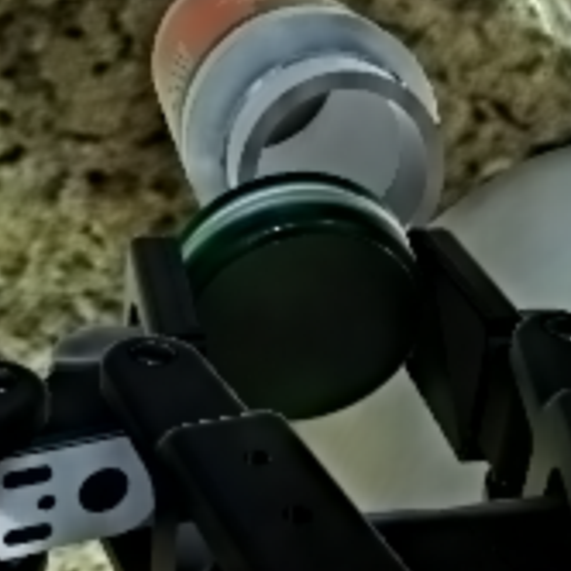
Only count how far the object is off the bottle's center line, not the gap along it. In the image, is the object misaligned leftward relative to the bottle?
Yes
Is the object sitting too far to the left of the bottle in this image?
Yes
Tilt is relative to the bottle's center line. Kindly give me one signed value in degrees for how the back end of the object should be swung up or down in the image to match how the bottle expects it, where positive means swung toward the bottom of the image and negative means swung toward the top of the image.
-14°
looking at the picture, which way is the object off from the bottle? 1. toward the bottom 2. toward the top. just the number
1
